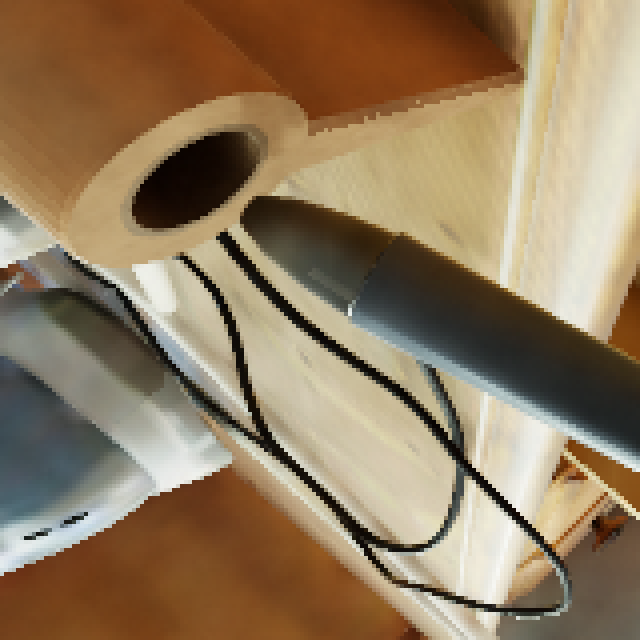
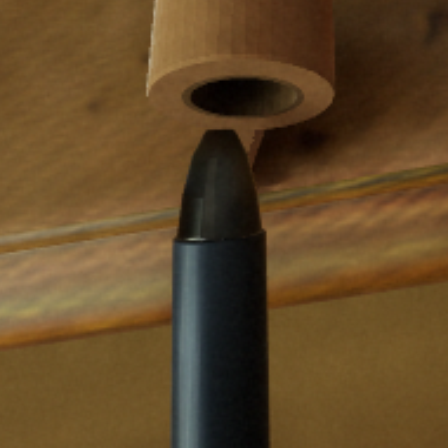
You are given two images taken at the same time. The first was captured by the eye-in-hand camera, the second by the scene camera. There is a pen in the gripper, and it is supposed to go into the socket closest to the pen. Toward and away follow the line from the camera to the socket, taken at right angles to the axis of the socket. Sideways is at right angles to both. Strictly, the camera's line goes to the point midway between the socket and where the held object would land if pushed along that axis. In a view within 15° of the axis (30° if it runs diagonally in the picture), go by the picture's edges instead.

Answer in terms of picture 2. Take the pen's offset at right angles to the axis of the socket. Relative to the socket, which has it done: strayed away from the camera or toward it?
away
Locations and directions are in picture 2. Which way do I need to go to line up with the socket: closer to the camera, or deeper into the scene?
Closer to the camera.
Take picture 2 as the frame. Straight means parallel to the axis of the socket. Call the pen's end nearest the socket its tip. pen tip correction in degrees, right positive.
2
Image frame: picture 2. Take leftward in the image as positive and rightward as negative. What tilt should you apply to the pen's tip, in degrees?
-2°
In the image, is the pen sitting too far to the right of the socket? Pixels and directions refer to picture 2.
No
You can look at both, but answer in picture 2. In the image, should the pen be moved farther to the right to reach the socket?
Yes
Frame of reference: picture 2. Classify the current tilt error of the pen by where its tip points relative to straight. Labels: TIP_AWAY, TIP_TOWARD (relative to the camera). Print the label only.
TIP_TOWARD
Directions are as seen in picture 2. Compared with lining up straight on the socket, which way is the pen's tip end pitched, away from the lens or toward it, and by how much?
Toward the lens, 15°
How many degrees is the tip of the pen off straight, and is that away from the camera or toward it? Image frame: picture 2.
15°, toward the camera
